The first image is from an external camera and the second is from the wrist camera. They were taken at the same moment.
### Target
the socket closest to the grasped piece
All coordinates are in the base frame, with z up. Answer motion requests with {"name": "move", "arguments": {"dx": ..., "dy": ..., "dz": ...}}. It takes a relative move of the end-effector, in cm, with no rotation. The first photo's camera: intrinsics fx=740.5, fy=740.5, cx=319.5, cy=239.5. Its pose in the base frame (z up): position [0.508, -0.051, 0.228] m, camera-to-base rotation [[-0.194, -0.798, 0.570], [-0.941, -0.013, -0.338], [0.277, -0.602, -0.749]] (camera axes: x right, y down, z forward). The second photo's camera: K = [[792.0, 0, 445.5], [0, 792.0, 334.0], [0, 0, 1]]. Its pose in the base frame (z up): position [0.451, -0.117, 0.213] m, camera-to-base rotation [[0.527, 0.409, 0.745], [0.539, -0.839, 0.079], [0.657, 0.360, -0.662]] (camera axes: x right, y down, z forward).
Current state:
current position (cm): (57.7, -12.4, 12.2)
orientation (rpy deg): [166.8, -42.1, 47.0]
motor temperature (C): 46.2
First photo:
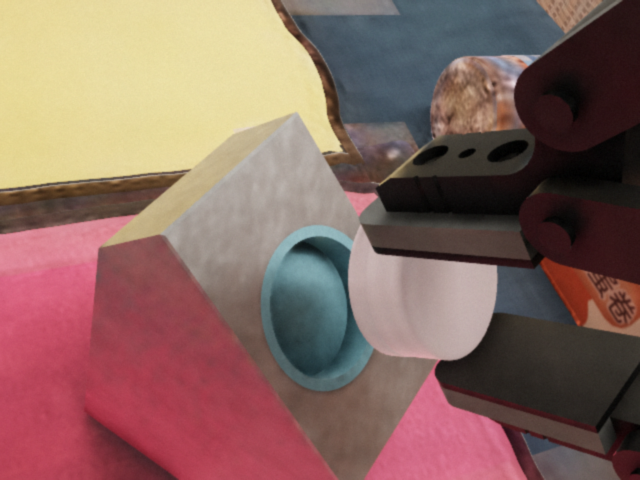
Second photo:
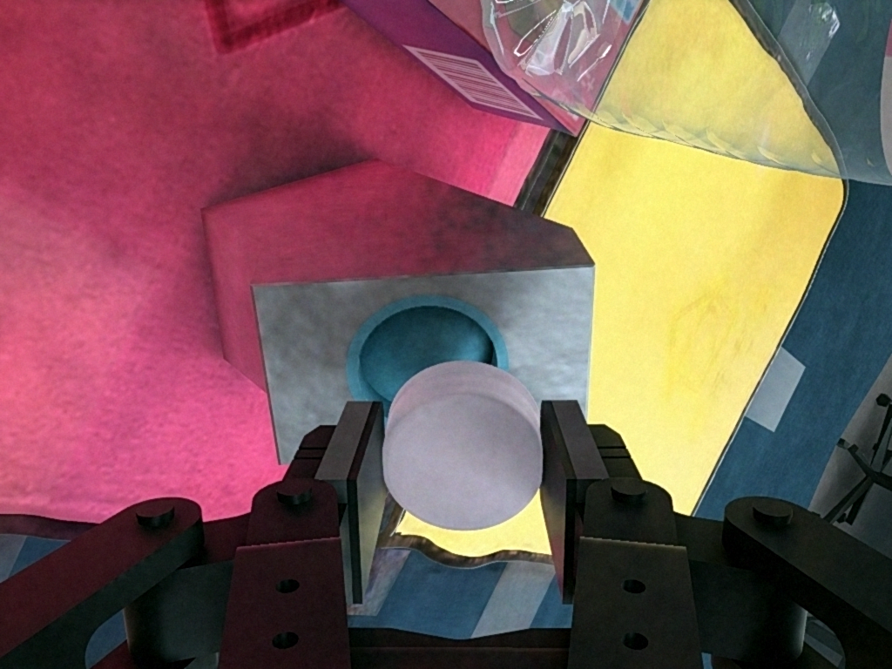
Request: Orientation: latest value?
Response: [166.8, -42.1, 47.0]
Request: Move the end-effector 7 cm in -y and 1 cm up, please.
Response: {"name": "move", "arguments": {"dx": 0.0, "dy": -7.0, "dz": 1.0}}
